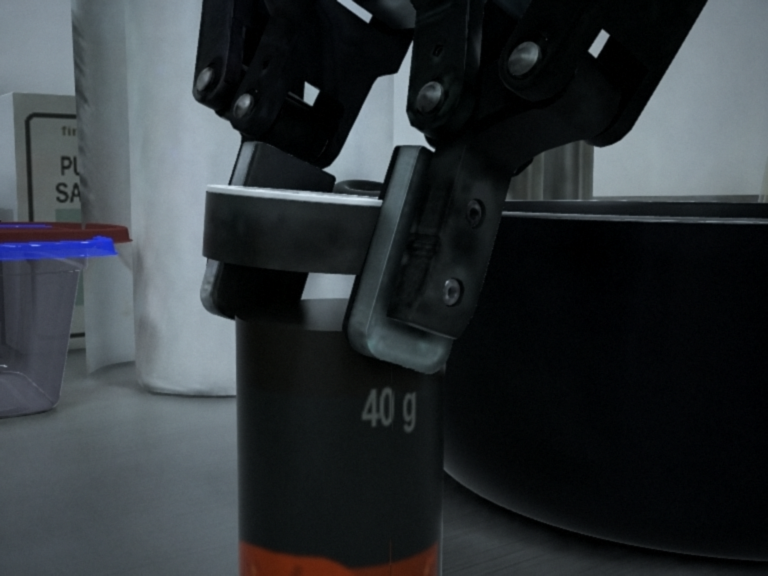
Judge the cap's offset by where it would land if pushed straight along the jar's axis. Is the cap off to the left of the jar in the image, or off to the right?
It's off to the left.
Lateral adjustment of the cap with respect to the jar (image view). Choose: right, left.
Right
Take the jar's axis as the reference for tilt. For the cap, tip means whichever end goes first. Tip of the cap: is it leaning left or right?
Left.
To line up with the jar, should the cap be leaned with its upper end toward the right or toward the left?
Its upper end should be leaned toward the left.
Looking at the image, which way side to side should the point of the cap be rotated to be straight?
Right
